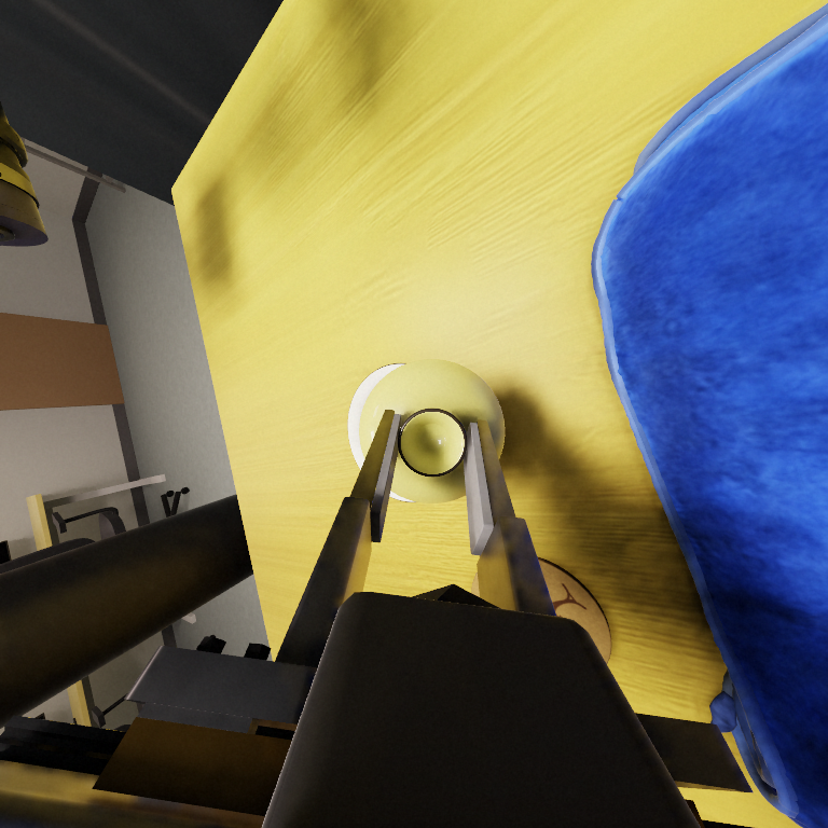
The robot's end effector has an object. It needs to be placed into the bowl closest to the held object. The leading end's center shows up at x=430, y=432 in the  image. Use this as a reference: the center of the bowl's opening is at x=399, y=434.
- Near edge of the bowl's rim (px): x=459, y=413
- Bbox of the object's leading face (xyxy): [360, 359, 503, 502]
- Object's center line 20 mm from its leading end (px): x=431, y=438
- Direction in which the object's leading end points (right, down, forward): [0.05, -0.07, 1.00]
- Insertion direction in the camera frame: [0.50, -0.11, 0.86]
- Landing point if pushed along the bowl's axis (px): x=445, y=427
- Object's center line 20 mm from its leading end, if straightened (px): x=411, y=439
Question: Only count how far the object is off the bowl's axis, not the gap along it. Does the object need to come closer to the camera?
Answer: No.
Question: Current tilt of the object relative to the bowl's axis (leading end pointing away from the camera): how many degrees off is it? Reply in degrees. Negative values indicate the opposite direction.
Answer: 27
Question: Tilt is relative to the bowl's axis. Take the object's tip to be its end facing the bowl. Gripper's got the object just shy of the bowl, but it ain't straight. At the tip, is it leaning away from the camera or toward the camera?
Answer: Away
